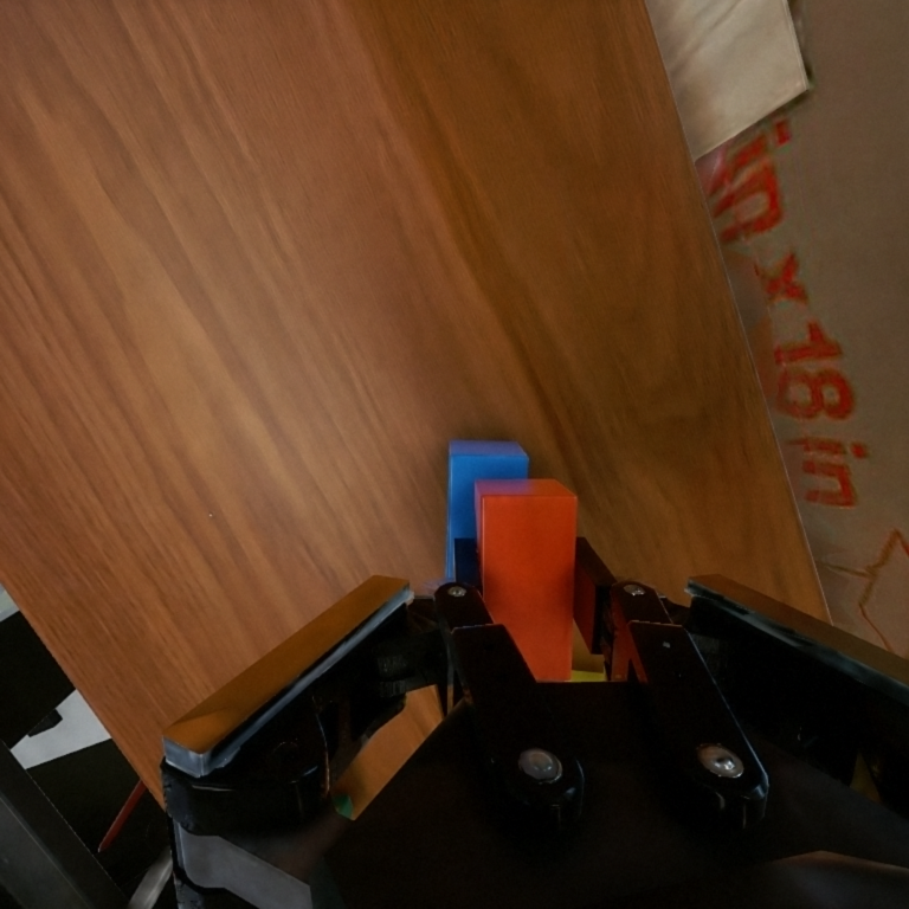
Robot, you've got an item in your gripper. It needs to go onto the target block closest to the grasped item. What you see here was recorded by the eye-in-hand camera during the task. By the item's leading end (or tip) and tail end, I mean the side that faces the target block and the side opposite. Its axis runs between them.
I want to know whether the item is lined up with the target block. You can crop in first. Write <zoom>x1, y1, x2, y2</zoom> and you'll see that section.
<zoom>330, 370, 720, 760</zoom>
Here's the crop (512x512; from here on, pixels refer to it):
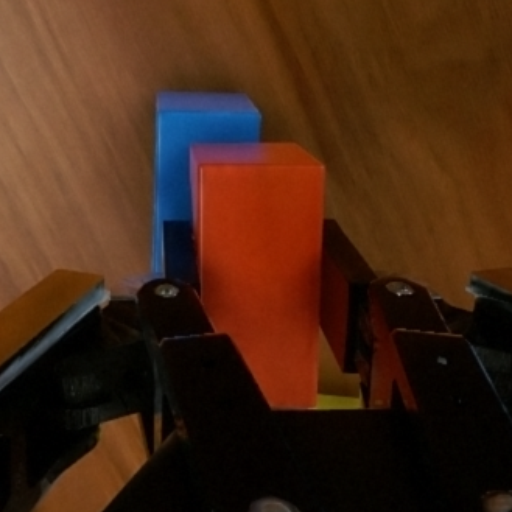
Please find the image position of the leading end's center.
[241, 248]
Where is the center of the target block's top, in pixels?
[204, 215]
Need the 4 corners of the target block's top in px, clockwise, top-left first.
[155, 109], [262, 112], [249, 313], [150, 310]
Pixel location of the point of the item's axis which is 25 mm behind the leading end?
[255, 283]
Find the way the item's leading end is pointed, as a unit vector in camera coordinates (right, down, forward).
[-0.01, -0.12, 0.99]
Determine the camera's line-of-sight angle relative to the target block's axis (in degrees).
23 degrees
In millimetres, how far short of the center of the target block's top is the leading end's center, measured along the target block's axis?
4.4 mm
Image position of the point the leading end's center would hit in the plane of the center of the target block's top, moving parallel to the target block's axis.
[239, 241]
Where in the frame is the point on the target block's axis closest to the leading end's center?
[205, 221]
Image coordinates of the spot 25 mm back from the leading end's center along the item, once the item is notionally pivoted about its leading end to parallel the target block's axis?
[254, 293]
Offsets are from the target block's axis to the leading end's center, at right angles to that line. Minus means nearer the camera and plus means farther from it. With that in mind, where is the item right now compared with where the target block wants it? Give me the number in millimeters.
+10.1 mm
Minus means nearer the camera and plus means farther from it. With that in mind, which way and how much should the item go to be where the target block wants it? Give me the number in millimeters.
-10.1 mm
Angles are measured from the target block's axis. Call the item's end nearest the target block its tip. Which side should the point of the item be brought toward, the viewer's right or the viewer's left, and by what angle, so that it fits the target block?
The viewer's right, 2°
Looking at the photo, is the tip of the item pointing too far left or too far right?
It's pointing too far left.
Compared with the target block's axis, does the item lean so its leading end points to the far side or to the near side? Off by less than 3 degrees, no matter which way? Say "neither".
Far side
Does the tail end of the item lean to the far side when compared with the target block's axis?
No
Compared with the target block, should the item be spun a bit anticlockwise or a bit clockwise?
clockwise
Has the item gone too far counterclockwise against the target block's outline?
Yes
